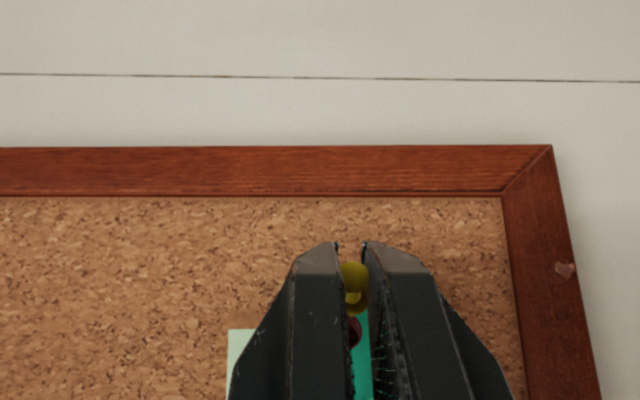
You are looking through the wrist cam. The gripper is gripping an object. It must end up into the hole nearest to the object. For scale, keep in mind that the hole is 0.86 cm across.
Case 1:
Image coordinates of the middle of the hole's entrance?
(342, 331)
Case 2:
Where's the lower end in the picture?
(351, 317)
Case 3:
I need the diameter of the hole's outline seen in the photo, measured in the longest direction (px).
35 px
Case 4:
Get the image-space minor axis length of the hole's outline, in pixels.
34 px
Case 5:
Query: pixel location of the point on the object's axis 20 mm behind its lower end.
(352, 282)
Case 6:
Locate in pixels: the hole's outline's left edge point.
(325, 331)
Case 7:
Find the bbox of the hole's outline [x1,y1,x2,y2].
[325, 314, 360, 349]
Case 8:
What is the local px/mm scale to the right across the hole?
4.0
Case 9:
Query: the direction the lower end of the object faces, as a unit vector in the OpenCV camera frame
[0.04, 0.56, 0.83]
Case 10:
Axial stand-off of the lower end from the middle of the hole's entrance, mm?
Hard to tell from nearly end-on: roughly 3 to 17 mm. A side view would settle it.
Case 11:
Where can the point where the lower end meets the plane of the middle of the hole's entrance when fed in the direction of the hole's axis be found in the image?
(350, 321)
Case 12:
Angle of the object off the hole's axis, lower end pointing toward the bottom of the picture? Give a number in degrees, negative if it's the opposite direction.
10
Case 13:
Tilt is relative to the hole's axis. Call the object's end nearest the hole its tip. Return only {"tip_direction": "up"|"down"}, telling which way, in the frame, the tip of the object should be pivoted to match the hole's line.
{"tip_direction": "up"}
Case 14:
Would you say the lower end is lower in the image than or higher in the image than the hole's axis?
Higher
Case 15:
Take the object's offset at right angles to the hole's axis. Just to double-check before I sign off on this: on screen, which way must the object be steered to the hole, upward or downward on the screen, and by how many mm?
Downward, 2 mm
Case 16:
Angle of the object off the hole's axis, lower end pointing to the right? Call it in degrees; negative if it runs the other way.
-1
